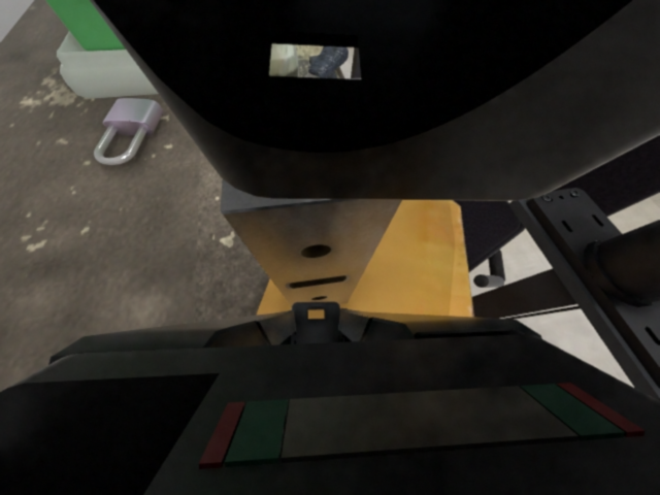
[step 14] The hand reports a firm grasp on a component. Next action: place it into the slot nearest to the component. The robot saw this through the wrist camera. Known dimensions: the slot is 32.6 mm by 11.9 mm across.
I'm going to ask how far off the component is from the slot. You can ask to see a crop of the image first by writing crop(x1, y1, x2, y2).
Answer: crop(250, 230, 380, 360)
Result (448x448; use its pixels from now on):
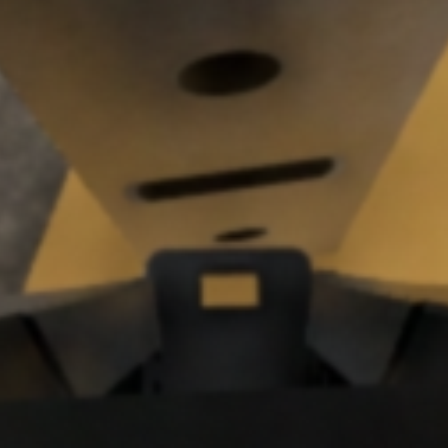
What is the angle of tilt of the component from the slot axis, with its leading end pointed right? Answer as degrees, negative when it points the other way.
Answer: 6
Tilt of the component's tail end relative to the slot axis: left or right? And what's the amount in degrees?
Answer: 6 deg left
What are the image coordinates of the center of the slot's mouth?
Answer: (236, 180)
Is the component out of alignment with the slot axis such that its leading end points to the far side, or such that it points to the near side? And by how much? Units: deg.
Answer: 2 deg to the near side
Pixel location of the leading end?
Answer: (229, 247)
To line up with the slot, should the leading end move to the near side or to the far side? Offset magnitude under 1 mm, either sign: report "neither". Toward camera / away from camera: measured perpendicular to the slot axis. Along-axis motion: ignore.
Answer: Far side
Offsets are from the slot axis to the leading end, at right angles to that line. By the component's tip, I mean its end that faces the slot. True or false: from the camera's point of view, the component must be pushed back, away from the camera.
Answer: True
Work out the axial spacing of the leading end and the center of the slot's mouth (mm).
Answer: 12.2
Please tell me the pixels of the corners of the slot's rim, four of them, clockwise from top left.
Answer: (131, 184), (338, 155), (331, 176), (141, 203)
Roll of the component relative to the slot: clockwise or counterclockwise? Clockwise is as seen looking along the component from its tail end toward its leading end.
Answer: Clockwise
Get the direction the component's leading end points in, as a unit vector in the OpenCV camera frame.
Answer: [-0.04, -0.92, 0.38]
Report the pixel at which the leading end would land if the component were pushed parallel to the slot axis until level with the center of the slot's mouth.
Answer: (219, 168)
